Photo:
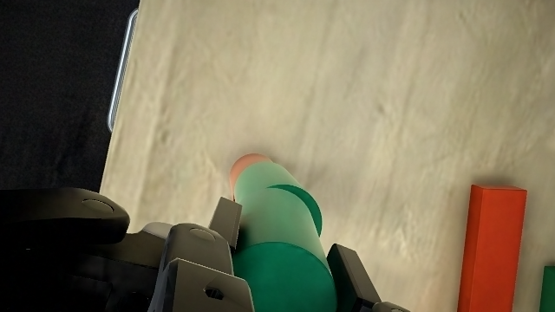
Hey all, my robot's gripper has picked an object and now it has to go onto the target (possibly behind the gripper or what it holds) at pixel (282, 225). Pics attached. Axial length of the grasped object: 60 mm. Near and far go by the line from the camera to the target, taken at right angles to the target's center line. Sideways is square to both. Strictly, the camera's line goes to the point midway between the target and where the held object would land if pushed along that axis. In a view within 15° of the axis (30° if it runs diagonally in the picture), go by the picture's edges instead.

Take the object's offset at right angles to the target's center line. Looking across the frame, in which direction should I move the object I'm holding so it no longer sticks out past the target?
To the right.
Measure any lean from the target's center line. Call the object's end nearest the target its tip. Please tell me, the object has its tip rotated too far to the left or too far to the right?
Too far to the right.
